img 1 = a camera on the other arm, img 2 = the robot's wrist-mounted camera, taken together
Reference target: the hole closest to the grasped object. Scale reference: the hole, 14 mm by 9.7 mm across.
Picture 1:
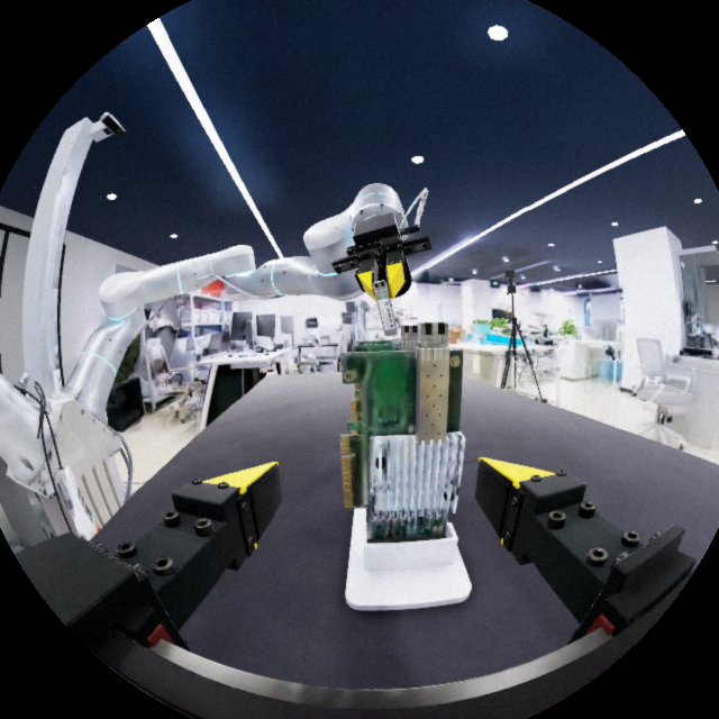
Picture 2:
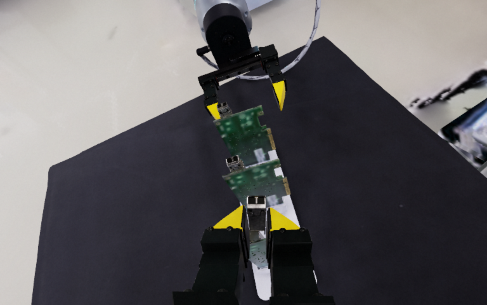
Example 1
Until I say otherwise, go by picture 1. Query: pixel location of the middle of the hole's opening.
(399,338)
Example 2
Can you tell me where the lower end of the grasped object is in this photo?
(391,335)
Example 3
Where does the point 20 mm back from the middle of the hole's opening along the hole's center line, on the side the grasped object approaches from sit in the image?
(398,319)
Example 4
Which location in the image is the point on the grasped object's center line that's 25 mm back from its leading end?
(386,311)
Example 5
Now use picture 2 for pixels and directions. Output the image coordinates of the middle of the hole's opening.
(250,235)
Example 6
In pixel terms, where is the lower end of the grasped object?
(257,230)
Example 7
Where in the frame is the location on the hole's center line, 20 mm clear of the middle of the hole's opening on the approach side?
(245,229)
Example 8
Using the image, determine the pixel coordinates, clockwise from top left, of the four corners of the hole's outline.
(242,232), (256,228), (259,238), (244,243)
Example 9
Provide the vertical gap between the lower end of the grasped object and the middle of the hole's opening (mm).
4
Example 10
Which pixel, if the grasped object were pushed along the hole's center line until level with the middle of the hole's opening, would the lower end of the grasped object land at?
(258,231)
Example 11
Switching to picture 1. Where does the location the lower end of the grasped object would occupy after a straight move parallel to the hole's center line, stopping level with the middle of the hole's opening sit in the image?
(392,338)
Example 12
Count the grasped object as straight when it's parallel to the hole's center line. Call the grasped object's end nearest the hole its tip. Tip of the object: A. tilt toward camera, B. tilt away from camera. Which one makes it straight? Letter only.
A
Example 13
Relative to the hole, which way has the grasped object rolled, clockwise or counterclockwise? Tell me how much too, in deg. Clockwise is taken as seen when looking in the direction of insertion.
12.2° clockwise
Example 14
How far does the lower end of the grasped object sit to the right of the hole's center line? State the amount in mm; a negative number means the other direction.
-8
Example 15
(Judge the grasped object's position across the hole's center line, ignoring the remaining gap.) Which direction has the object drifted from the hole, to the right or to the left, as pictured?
It has drifted to the left.
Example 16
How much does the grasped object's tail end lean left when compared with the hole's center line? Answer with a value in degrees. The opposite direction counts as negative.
11.3
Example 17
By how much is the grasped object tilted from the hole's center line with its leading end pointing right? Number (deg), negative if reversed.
11.3
